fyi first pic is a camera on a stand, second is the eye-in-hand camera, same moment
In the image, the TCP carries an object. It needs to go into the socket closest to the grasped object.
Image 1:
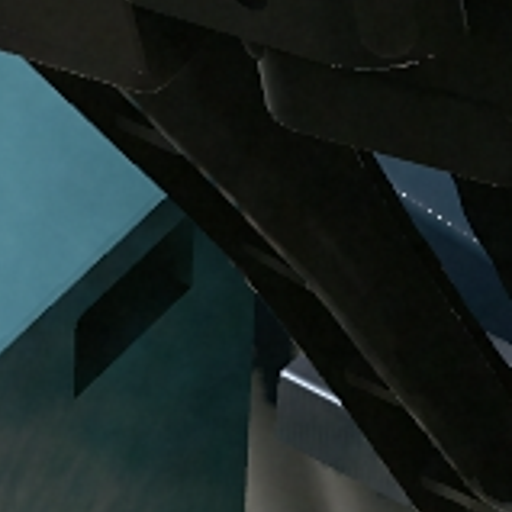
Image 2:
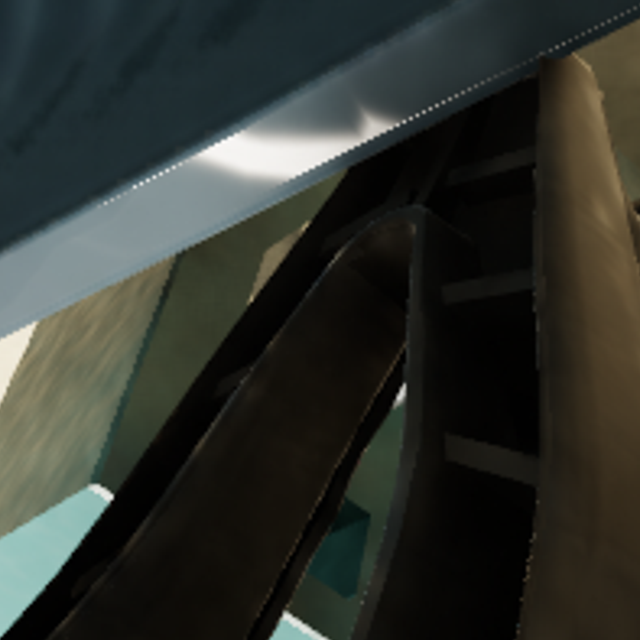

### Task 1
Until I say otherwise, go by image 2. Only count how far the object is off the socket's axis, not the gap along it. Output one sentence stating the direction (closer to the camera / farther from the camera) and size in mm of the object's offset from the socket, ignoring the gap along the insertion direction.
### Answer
The object is 0.7 mm closer to the camera.
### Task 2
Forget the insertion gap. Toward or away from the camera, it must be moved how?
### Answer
Away from the camera
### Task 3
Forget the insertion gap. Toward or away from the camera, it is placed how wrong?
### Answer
Too much toward the camera
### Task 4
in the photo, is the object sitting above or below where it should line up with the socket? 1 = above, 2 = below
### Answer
1
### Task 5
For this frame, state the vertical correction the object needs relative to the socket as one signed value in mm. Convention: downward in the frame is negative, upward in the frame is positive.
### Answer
-9.6 mm
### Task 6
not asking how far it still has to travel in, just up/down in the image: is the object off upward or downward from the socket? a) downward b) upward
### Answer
b
